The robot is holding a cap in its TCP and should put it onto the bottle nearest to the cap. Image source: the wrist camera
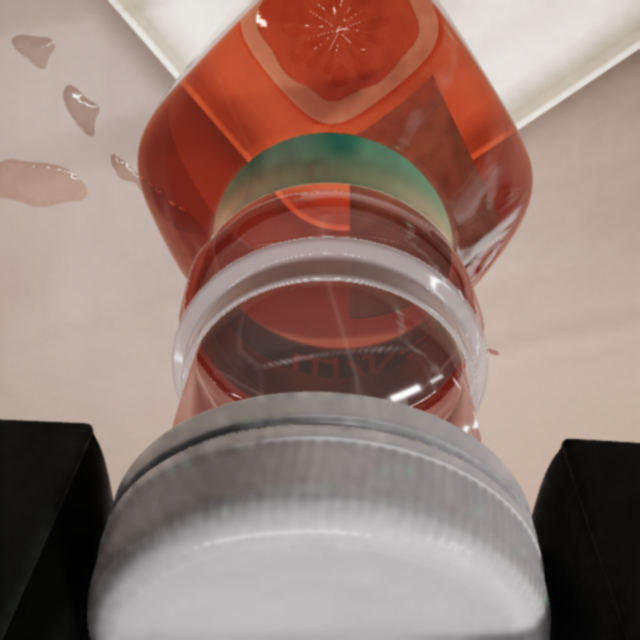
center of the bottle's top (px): (325, 461)
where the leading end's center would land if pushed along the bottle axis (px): (324, 450)
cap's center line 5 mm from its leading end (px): (318, 592)
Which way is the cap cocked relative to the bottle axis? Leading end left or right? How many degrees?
0 deg
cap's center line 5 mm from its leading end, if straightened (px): (319, 591)
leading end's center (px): (320, 545)
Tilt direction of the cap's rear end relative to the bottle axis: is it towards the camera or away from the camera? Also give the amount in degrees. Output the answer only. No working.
1 deg away
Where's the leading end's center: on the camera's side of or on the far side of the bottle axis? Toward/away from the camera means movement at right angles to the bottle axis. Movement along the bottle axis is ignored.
camera's side
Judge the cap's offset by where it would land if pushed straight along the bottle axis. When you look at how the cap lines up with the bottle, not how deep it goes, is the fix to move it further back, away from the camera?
Yes
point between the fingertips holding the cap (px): (322, 468)
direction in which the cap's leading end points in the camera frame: [0.03, -0.58, 0.82]
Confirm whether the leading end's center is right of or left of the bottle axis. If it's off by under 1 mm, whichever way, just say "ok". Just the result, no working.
ok
